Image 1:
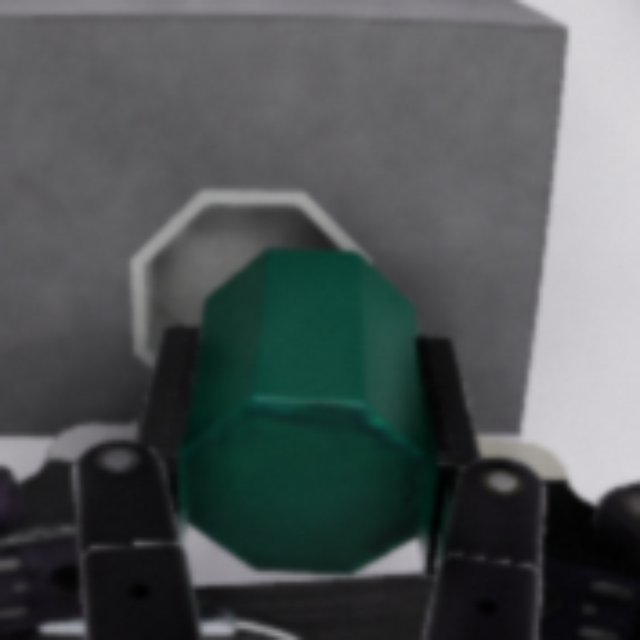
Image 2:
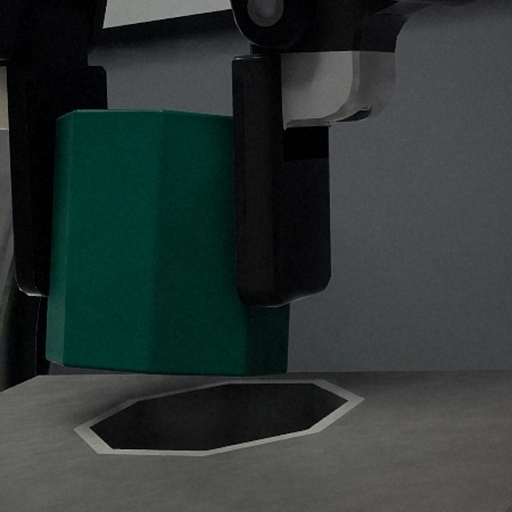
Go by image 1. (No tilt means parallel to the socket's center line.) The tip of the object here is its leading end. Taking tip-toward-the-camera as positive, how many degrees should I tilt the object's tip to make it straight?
-11 degrees

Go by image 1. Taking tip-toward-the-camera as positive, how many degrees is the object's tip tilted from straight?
11 degrees

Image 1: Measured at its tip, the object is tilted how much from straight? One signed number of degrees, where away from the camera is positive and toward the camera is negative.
-11°

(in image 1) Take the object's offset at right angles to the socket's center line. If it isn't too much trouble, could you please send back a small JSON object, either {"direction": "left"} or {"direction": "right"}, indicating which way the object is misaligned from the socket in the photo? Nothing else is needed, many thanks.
{"direction": "right"}

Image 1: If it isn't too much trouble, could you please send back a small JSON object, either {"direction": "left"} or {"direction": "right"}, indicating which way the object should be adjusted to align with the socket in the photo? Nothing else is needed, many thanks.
{"direction": "left"}

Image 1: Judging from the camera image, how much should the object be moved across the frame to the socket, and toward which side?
9.6 mm toward the left

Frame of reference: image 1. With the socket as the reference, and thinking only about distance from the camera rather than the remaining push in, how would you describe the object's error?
Further from the camera than the target

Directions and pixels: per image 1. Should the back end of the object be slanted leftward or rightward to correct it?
It should be slanted rightward.
